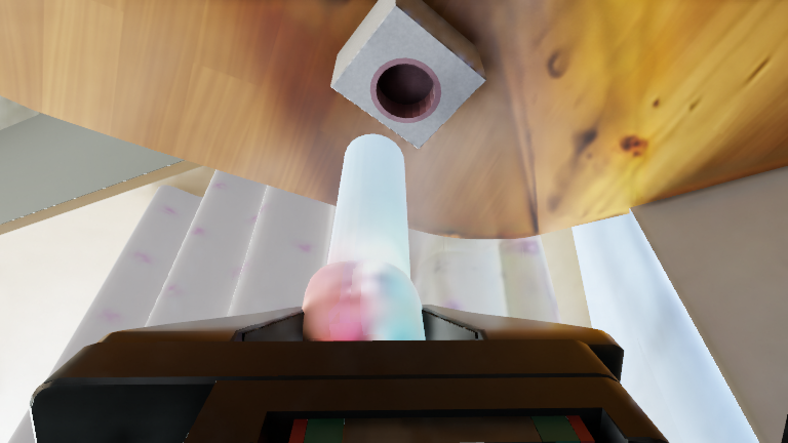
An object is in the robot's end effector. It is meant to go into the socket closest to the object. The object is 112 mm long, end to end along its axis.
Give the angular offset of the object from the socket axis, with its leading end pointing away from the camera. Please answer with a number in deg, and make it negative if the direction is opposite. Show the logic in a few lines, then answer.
Leading end at [374, 160]
50 mm back along its center line: [369, 229]
If it were straight, that would be at [369, 243]
The difference has a component of 12.7 px toward the camera
At about 2.29 px/mm, that's 12.7 / 2.29 = 5.5 mm
Its rear end leans asin(5.5 / 50) = 6° that way, so its leading end points away from the camera
So: 6
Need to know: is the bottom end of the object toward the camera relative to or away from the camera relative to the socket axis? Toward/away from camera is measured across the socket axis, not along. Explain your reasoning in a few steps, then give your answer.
Leading end at [374, 160], socket at [405, 91]
Gap along the axis ≈ 30.2 mm
Pushed straight in, it lands at [376, 123]
Its miss has a component of 31.6 px away from the camera
Scale that way ≈ 2.07 px/mm
Offset = 31.6 / 2.07 = 15.3 mm
So: Away
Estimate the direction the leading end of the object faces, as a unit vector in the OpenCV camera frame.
[0.00, -0.55, 0.83]
